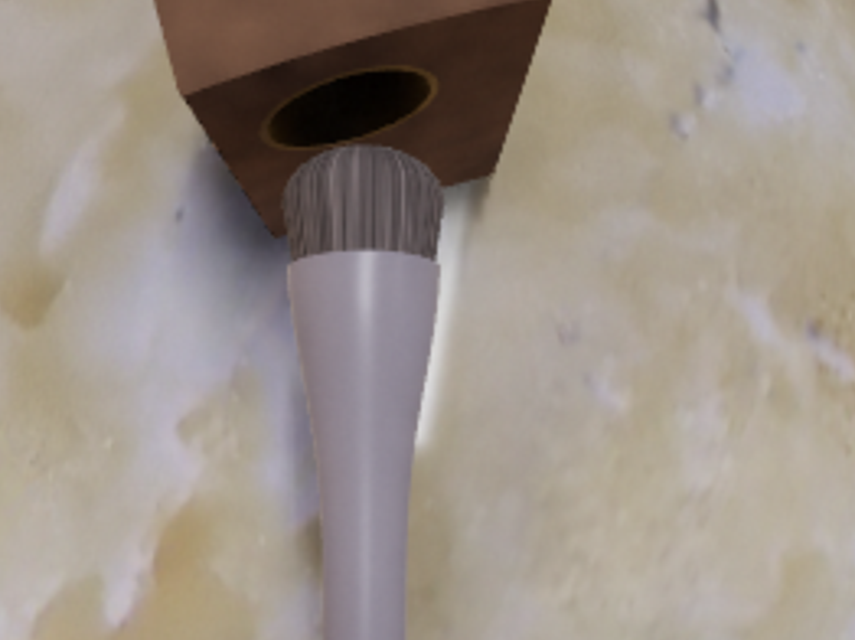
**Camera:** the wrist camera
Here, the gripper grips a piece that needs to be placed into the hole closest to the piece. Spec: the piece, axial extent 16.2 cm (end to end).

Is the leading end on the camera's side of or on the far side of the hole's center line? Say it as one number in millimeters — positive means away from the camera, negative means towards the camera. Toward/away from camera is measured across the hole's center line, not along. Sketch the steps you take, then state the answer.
Leading end at (362, 151), hole at (349, 110)
Gap along the axis ≈ 6.2 mm
Pushed straight in, it lands at (345, 103)
Its miss has a component of 7.9 px towards the camera
Scale that way ≈ 3.8 px/mm
Offset = 7.9 / 3.8 = 2.1 mm
=> -2.1
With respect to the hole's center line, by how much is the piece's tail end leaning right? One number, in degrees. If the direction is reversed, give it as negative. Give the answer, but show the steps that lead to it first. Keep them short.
Leading end at (362, 151)
30 mm back along its center line: (364, 431)
If it were straight, that would be at (449, 419)
The difference has a component of 83.9 px left
At about 9.87 px/mm, that's 83.9 / 9.87 = 8.5 mm
Its tail end leans asin(8.5 / 30) = 16° that way, so its leading end points right
=> -16
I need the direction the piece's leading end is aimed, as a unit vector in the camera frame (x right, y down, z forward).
[0.00, -1.00, 0.00]
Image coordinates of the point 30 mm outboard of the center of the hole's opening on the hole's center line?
(433, 362)
